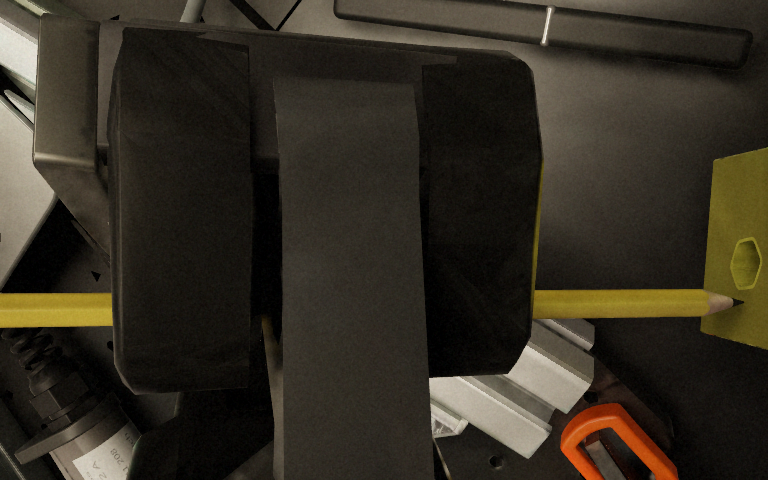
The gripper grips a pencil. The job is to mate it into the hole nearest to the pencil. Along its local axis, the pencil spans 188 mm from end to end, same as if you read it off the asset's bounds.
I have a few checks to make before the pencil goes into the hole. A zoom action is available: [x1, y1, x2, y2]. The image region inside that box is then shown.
[588, 200, 768, 380]
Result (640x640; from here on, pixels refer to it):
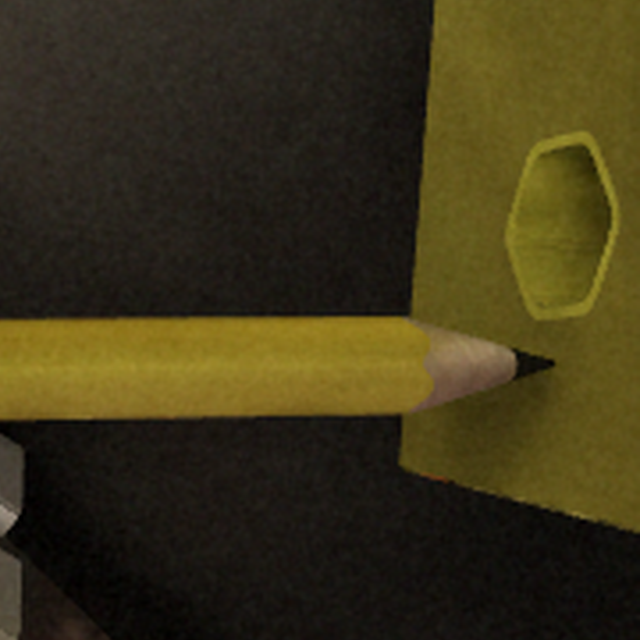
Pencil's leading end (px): x=552, y=363
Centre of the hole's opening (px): x=560, y=226
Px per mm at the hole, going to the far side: 8.1
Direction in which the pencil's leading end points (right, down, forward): [0.98, 0.01, 0.21]
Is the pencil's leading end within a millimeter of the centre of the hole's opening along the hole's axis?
Yes
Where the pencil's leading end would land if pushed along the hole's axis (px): x=556, y=364
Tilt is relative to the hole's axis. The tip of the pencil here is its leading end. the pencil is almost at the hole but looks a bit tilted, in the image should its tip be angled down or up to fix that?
its tip should be angled down.
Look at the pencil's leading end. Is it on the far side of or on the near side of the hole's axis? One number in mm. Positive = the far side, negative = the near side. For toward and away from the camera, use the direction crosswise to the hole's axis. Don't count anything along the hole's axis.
-0.6
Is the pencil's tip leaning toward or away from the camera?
It's leaning away from the camera.
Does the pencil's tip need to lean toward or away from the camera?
It needs to lean toward the camera.
